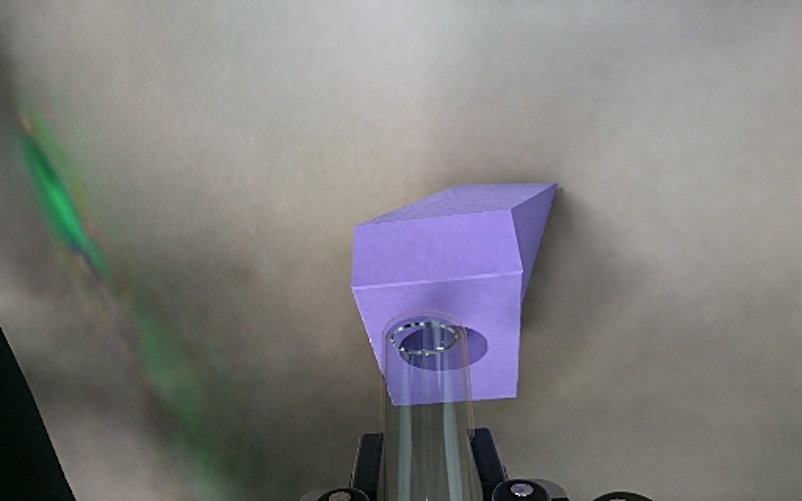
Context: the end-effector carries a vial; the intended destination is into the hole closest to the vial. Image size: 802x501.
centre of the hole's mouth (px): [443, 349]
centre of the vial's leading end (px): [423, 327]
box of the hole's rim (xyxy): [398, 325, 488, 370]
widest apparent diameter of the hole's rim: 90 px
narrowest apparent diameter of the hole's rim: 45 px
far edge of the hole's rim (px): [444, 370]
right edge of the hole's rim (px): [488, 347]
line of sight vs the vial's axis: 62°
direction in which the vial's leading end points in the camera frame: [0.00, -0.81, 0.58]
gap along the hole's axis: 1 mm
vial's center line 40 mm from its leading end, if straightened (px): [429, 453]
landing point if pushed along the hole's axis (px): [423, 324]
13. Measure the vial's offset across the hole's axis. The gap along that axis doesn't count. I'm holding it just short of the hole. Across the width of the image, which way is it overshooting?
To the left.
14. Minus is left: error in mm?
-6 mm
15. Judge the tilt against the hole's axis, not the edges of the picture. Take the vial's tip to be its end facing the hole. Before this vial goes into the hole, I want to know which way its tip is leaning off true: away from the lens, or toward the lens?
Toward the lens
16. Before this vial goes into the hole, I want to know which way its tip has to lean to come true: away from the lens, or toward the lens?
Away from the lens
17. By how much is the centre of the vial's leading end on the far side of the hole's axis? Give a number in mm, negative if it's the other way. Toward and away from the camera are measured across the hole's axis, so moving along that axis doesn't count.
-17
